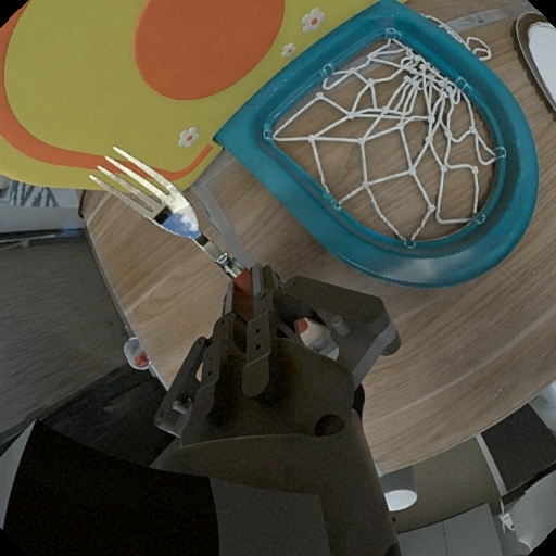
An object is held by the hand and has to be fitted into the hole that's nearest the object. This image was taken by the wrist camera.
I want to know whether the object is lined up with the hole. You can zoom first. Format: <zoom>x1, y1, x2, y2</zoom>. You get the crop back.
<zoom>270, 300, 380, 410</zoom>
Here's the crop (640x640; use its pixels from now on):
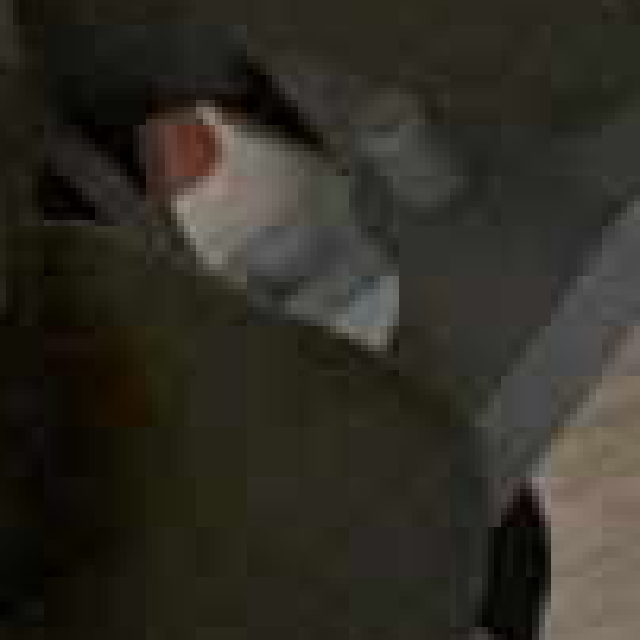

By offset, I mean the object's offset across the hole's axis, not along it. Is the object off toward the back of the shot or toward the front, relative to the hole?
Toward the back

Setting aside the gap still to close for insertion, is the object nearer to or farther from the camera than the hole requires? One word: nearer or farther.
farther

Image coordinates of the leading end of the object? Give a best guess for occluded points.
(186, 177)

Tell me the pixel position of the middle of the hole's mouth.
(295, 262)

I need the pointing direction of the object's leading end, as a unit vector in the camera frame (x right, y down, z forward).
[0.55, 0.56, 0.62]

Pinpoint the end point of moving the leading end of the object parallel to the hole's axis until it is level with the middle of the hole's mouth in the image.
(261, 231)
